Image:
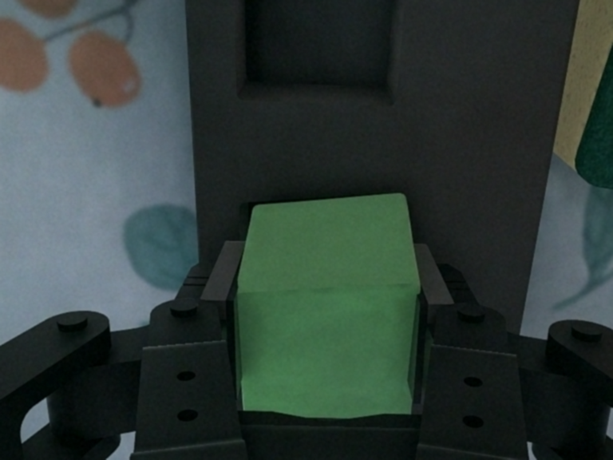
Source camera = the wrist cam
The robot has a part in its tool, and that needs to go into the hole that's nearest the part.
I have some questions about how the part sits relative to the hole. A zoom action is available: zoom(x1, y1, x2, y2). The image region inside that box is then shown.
zoom(210, 80, 560, 430)
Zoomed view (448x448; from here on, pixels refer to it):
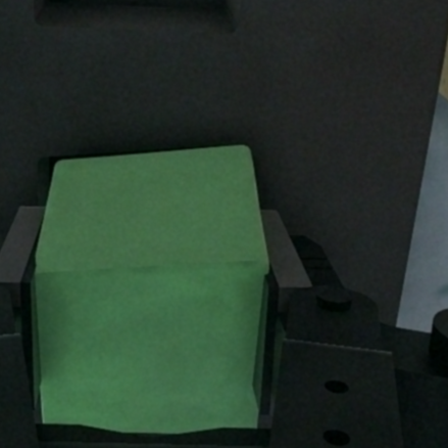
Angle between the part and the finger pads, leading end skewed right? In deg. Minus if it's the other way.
0
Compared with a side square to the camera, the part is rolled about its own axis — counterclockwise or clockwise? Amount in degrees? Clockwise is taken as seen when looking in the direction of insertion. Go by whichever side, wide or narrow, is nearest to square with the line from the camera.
clockwise, 1 degree
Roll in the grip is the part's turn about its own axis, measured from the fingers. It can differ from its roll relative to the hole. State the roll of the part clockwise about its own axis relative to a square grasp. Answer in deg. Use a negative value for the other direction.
-1
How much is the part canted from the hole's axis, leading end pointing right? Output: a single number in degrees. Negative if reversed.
+1
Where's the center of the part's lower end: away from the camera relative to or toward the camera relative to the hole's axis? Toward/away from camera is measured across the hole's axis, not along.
toward
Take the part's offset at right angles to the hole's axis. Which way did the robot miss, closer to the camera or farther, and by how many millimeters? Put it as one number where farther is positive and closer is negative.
-2.5 mm
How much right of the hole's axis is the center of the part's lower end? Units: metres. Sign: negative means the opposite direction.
+0.0040
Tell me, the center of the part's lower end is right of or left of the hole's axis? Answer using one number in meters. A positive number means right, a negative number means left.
+0.0040
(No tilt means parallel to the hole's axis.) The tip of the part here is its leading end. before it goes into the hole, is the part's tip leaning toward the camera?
yes
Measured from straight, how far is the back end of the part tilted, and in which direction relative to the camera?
6°, away from the camera
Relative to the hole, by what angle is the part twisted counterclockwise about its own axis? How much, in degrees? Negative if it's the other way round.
+1
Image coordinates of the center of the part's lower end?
(151, 226)
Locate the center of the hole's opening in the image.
(131, 231)
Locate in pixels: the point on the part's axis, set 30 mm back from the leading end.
(152, 319)
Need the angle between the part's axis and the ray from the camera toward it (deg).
32 degrees
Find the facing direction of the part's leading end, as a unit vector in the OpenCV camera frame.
[0.02, -0.49, 0.87]
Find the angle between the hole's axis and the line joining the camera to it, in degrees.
26 degrees
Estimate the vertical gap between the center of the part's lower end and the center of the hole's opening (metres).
0.0031 m
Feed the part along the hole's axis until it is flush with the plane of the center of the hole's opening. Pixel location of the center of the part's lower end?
(150, 220)
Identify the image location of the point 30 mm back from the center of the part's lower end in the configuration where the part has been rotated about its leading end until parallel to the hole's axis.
(154, 304)
